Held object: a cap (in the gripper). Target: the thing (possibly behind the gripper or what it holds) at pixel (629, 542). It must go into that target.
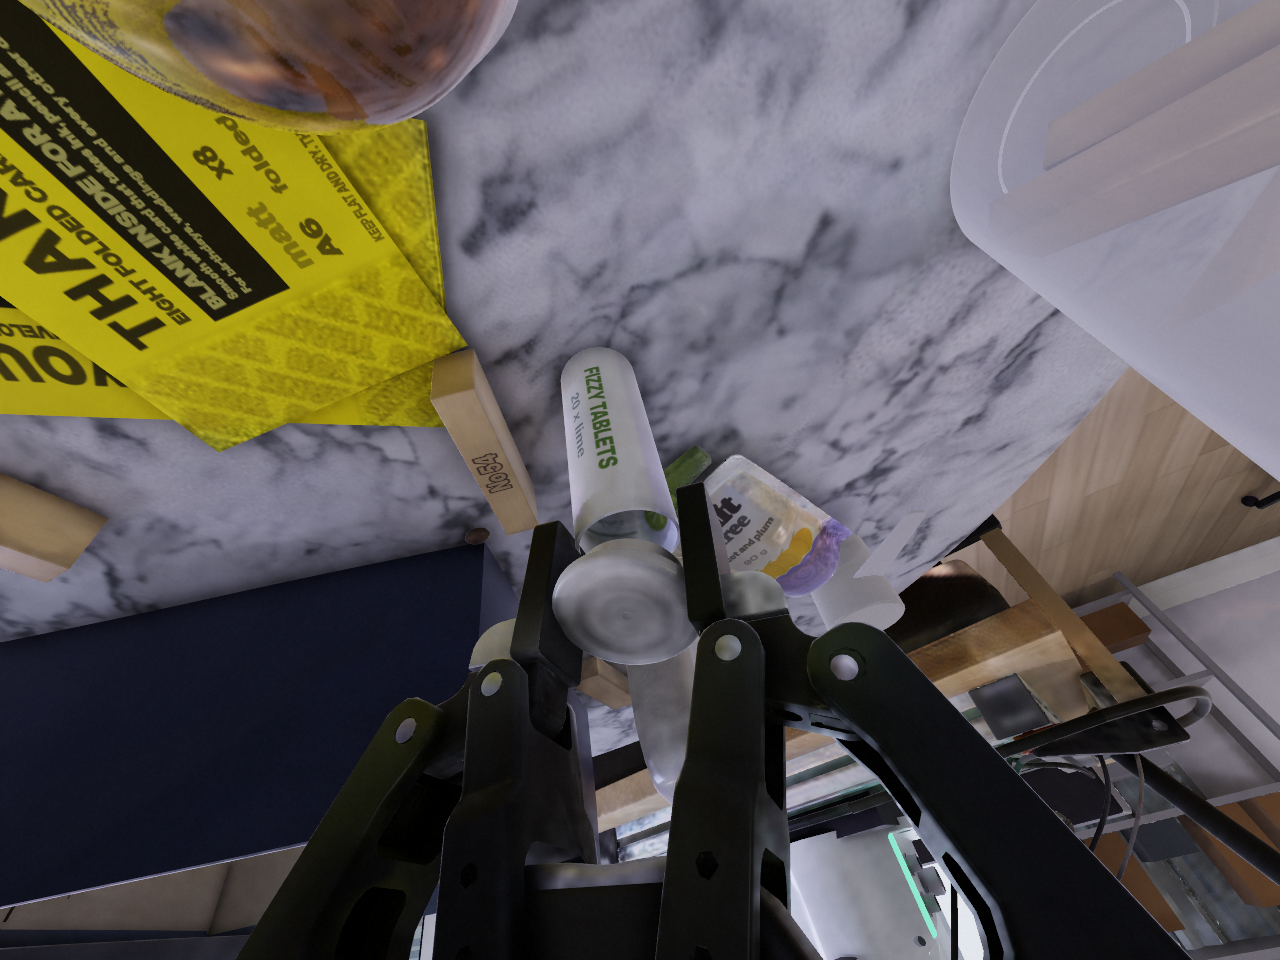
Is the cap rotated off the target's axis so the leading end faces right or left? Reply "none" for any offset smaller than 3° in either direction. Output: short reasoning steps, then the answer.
Leading end at x=631, y=582
10 mm back along its center line: x=627, y=612
If it were straight, that would be at x=638, y=619
The difference has a component of 9.8 px left
At about 4.34 px/mm, that's 9.8 / 4.34 = 2.3 mm
Its back end leans asin(2.3 / 10) = 13° that way, so its leading end points right
Final answer: right

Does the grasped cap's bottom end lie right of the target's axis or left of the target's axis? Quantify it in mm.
1.2 mm left

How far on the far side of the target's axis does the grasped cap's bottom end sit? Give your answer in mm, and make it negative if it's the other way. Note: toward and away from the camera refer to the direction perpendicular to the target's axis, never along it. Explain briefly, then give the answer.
Leading end at x=631, y=582, target at x=629, y=542
Gap along the axis ≈ 16.4 mm
Pushed straight in, it lands at x=622, y=530
Its miss has a component of 13.0 px towards the camera
Scale that way ≈ 2.22 px/mm
Offset = 13.0 / 2.22 = 5.9 mm
Final answer: -5.9

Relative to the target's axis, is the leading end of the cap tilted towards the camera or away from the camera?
away

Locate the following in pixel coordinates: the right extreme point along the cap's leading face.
x=687, y=580

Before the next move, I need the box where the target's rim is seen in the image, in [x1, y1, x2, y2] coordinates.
[579, 509, 677, 571]

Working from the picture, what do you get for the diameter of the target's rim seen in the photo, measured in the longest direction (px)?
100

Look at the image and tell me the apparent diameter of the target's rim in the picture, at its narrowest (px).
60

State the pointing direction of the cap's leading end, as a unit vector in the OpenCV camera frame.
[0.09, -0.51, 0.85]

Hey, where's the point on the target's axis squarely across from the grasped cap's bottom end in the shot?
x=638, y=593
